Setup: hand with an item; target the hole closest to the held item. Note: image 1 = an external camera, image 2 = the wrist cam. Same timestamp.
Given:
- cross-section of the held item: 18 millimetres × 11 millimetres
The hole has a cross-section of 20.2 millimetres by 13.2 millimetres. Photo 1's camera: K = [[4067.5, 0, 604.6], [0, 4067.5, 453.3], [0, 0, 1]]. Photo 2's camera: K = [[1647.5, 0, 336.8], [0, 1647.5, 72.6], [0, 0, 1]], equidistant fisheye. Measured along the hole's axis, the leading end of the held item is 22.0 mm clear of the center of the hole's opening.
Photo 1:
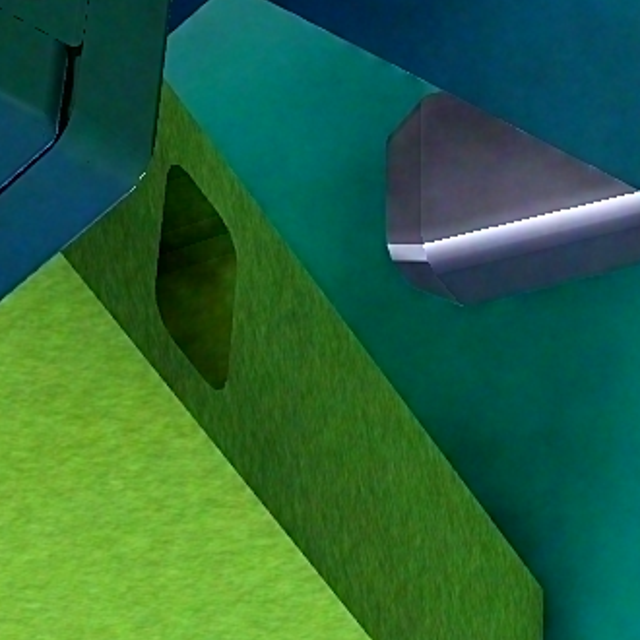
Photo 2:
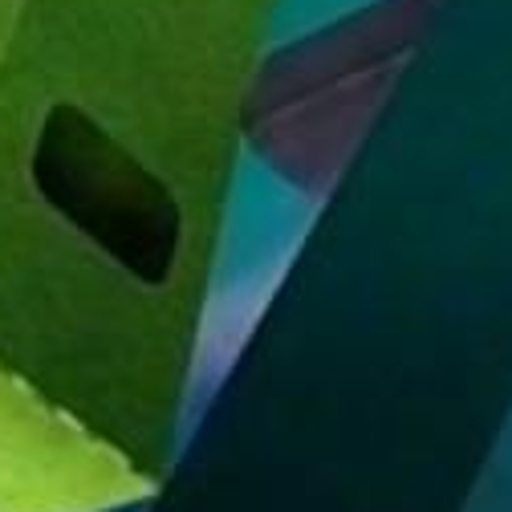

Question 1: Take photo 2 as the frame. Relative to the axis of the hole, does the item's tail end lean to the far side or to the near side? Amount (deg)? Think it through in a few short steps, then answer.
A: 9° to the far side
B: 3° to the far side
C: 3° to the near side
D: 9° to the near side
If it were straight, the item would be seen about 58° from end-on
It's seen about 61° from end-on
Its tail end leans 61 - 58 = 3° to the far side, so its leading end points to the near side
Final answer: B
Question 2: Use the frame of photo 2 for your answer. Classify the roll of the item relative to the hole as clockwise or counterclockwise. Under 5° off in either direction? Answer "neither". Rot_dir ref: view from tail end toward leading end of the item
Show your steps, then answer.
Across its leading end, its midline runs from (286, 109) to (287, 186)
Matched to the hole, that would run from (292, 114) to (281, 181)
So it's rolled about 10° counterclockwise
Final answer: counterclockwise
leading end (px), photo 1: (404, 211)
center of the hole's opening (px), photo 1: (197, 276)
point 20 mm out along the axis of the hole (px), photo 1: (397, 212)
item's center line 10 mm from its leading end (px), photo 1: (510, 184)
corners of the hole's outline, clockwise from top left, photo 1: (169, 148), (239, 241), (225, 406), (152, 313)
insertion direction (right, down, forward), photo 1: [-0.91, 0.27, 0.32]
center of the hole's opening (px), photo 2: (109, 193)
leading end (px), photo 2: (287, 147)
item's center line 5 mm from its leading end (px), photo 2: (329, 127)
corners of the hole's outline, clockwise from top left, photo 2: (56, 88), (186, 204), (163, 298), (24, 181)
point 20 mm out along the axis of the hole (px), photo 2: (256, 120)
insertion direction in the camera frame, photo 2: [-0.78, 0.39, 0.49]
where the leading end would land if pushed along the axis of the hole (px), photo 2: (122, 226)
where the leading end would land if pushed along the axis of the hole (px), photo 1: (182, 282)
